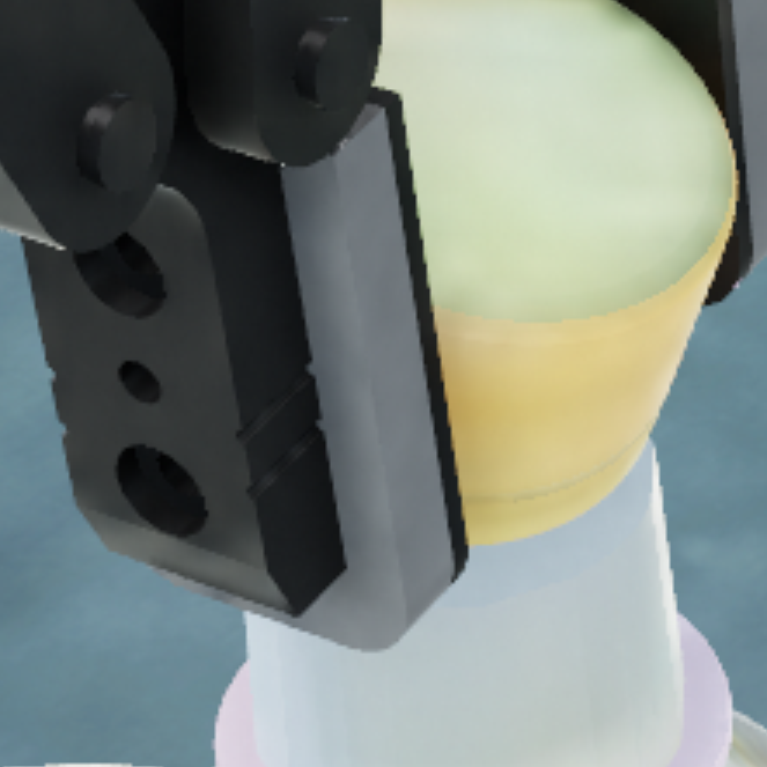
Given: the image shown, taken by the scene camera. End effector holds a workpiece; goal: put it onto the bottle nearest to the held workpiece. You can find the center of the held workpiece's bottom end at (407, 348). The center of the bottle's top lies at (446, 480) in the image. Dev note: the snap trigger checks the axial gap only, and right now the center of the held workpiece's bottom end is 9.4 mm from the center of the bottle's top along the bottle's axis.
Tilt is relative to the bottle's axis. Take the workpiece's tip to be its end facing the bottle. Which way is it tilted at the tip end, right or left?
left
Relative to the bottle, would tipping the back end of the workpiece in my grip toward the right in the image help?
No
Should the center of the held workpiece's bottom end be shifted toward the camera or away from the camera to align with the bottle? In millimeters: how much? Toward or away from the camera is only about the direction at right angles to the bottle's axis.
2 mm toward
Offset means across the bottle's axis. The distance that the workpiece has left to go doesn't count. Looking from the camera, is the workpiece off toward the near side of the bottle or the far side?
Far side
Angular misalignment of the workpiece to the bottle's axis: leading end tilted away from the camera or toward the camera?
Away
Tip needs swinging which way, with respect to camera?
Toward the camera.
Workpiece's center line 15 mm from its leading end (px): (460, 190)
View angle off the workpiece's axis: 42.7°
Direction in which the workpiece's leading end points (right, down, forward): [-0.15, 0.67, 0.73]
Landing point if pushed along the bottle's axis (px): (422, 468)
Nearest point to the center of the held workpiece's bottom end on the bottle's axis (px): (430, 360)
